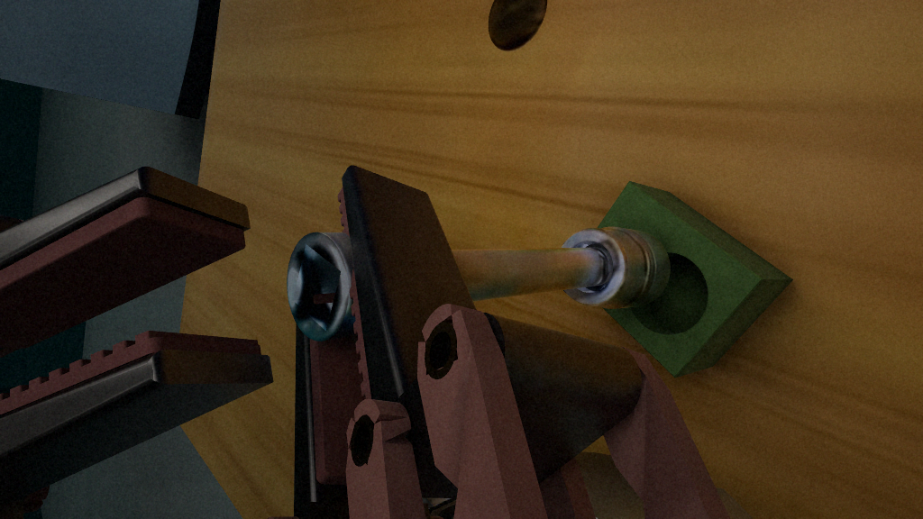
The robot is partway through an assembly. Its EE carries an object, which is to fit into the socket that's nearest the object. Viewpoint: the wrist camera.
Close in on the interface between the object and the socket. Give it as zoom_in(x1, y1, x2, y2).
zoom_in(400, 80, 830, 510)
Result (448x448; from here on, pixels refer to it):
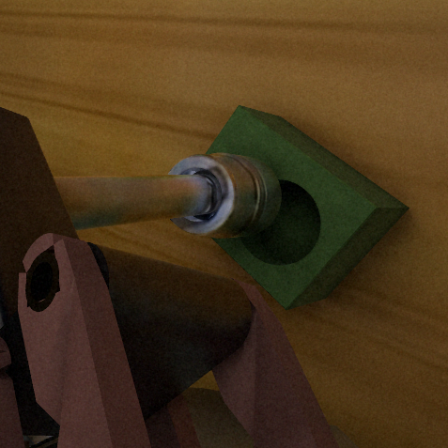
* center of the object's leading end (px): (242, 196)
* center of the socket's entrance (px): (276, 222)
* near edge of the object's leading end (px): (282, 195)
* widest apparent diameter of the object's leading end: 80 px
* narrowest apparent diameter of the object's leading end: 76 px
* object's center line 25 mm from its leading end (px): (212, 195)
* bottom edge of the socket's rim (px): (276, 265)
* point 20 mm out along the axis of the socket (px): (251, 223)
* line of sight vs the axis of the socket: 24 degrees
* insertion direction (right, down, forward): [0.71, 0.03, 0.71]
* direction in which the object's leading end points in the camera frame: [0.67, 0.03, 0.75]
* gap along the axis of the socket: 4 mm
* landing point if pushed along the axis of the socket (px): (247, 196)
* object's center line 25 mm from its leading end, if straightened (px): (208, 194)
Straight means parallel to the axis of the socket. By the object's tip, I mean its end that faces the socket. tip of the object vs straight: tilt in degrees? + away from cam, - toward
+3°
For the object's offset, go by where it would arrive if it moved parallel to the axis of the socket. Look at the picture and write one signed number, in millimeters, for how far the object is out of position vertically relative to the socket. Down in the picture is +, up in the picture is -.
-10 mm
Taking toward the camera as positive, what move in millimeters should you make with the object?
12 mm
